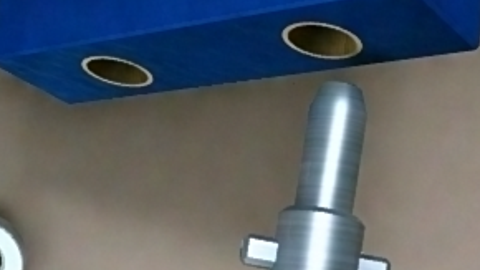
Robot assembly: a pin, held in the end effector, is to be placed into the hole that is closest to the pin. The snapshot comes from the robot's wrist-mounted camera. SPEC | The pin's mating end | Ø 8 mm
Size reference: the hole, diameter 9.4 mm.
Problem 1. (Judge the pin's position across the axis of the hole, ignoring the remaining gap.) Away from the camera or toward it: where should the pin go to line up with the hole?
Toward it
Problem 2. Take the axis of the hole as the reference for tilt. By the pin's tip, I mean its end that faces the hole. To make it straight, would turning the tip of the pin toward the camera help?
No
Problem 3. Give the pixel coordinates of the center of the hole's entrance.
[322, 41]
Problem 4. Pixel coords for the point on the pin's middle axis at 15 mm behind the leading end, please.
[325, 196]
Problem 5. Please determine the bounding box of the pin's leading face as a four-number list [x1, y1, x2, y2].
[318, 78, 365, 94]
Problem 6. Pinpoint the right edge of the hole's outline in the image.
[356, 46]
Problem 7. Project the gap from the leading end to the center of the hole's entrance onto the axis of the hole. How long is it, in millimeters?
5.3 mm
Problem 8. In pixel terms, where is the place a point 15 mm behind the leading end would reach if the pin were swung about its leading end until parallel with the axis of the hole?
[325, 194]
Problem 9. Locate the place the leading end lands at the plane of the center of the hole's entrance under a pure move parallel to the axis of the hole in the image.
[347, 49]
